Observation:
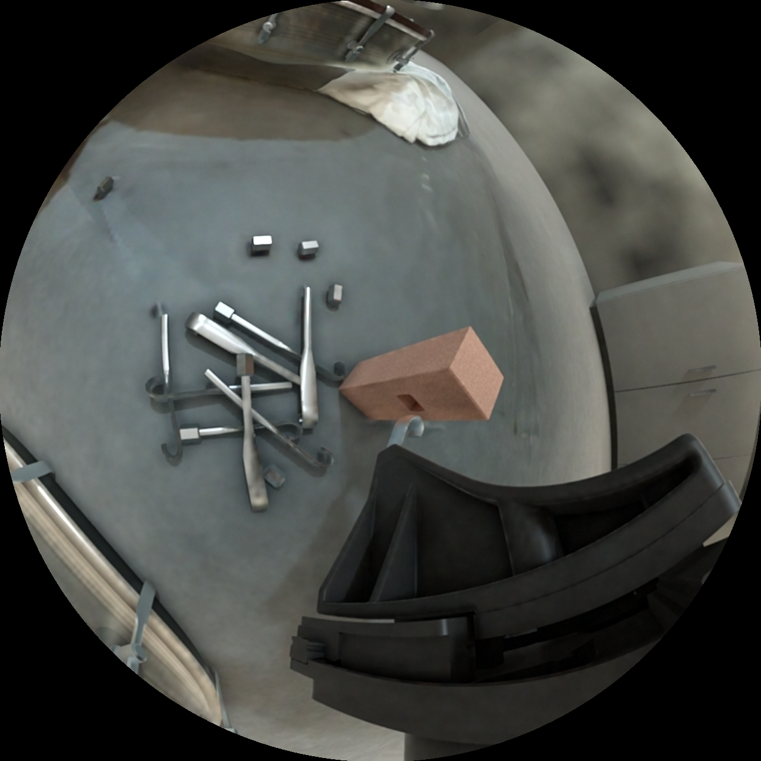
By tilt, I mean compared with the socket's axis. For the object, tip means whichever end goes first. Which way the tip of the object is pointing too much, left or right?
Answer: It points too much to the left.
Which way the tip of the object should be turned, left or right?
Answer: It should be turned to the right.
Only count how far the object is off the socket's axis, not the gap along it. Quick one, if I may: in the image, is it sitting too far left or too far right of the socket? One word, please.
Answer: right
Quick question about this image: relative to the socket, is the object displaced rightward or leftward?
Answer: It's displaced rightward.
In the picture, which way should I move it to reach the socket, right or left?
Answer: left
